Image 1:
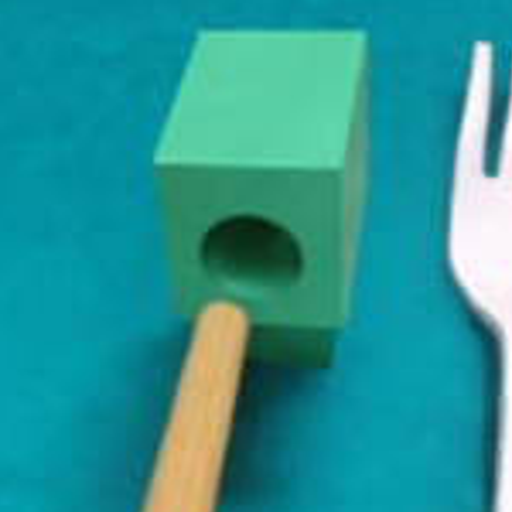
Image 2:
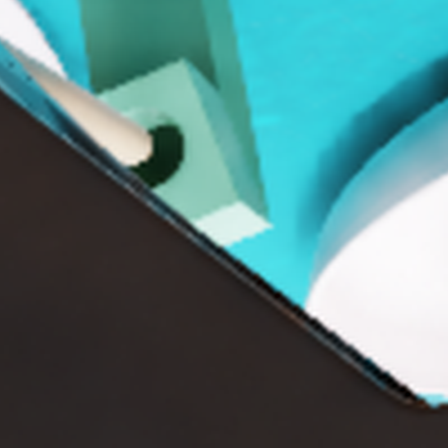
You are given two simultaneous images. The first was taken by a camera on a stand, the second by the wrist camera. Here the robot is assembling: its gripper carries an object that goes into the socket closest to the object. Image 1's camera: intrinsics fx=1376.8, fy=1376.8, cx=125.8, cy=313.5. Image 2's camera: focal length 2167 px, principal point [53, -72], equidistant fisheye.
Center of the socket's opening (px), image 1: [250, 257]
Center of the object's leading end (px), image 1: [224, 318]
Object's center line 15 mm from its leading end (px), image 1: [199, 423]
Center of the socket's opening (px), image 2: [144, 148]
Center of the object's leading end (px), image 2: [134, 145]
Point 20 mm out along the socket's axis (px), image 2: [110, 124]
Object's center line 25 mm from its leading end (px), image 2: [87, 120]
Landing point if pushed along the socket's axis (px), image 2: [153, 159]
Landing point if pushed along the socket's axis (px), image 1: [243, 243]
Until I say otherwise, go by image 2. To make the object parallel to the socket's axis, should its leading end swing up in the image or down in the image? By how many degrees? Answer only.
Down, 2°
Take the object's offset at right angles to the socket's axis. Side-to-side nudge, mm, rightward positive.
-1 mm
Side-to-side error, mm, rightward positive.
1 mm
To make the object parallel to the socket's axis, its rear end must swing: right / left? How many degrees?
0°
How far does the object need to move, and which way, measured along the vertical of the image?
1 mm toward the top
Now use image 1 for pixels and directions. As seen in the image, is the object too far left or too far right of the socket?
Too far left
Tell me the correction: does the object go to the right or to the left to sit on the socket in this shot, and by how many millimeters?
To the right, 1 millimeter
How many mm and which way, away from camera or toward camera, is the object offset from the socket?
2 mm toward the camera.
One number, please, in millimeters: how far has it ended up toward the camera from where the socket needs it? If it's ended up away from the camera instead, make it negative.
+2 mm
